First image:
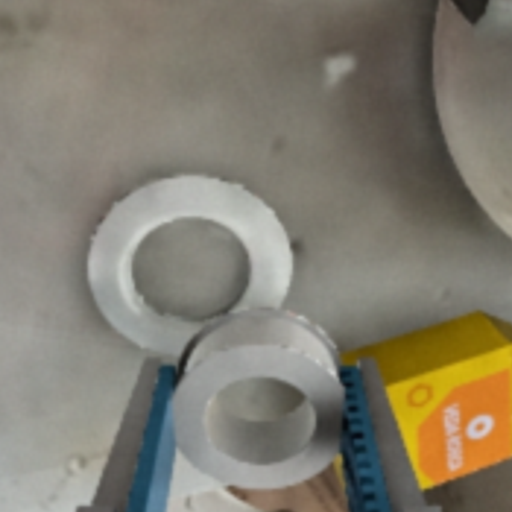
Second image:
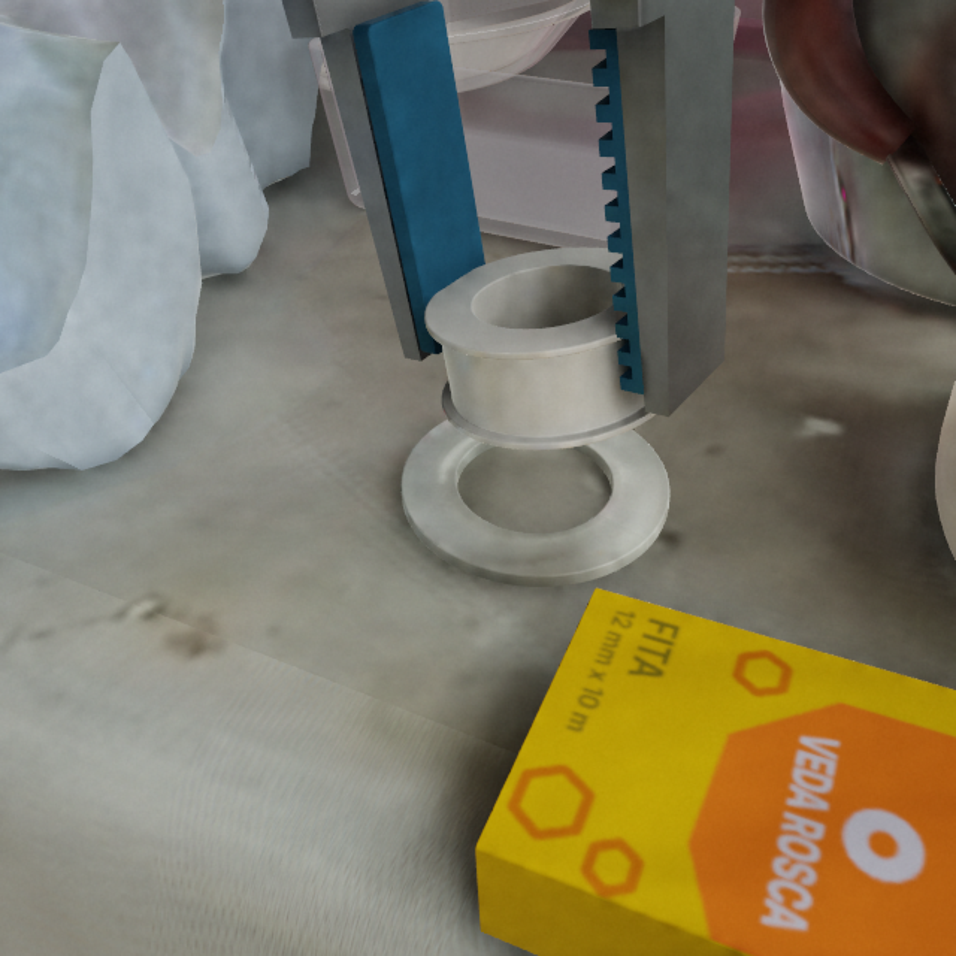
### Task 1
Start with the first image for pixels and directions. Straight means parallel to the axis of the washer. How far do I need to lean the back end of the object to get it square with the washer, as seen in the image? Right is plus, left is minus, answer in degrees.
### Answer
9°
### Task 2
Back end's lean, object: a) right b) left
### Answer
b
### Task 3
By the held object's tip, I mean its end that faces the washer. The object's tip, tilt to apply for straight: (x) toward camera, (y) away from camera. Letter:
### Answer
x
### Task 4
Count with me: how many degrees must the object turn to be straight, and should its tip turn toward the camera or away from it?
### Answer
3 degrees, toward the camera.
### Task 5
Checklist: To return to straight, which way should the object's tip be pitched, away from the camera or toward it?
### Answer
The tip should be pitched 3° toward the camera.
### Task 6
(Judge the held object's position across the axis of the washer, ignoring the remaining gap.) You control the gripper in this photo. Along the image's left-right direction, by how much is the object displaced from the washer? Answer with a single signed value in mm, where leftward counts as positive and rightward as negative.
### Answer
-10.2 mm
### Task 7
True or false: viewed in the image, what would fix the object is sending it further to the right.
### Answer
False
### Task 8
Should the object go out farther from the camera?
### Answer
No
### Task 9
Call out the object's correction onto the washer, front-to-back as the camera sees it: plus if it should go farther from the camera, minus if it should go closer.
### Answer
-13.9 mm
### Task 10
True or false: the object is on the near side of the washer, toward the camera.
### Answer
False
